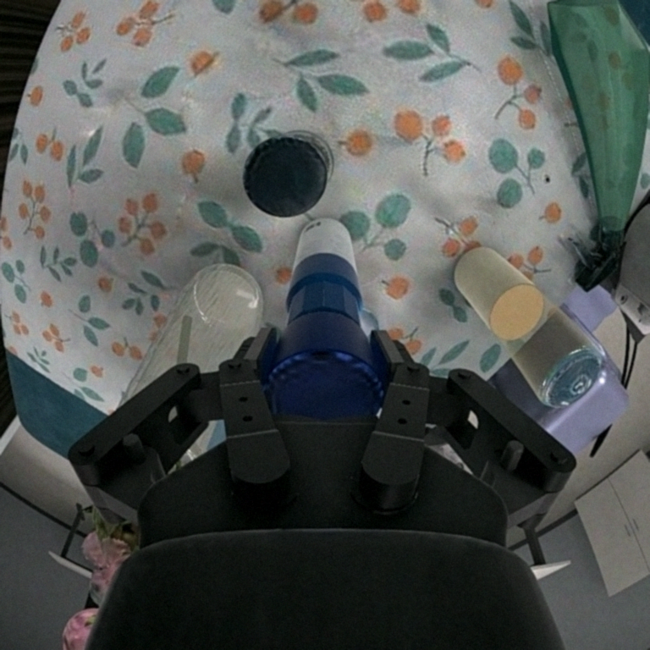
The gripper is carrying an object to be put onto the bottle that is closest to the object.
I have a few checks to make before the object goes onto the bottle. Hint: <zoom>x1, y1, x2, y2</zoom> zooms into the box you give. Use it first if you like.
<zoom>220, 240, 400, 420</zoom>
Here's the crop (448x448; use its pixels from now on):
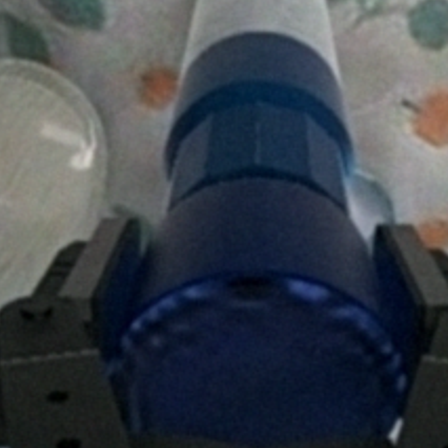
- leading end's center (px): (256, 281)
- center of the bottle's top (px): (257, 253)
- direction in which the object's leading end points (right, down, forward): [0.00, -0.49, 0.87]
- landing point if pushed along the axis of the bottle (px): (257, 254)
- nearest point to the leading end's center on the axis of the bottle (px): (256, 280)

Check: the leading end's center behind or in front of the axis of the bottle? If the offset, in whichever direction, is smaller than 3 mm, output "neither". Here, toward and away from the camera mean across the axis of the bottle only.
neither

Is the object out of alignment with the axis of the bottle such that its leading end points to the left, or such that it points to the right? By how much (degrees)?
0°

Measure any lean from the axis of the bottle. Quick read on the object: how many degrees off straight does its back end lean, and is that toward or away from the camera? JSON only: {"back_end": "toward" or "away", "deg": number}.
{"back_end": "toward", "deg": 3}
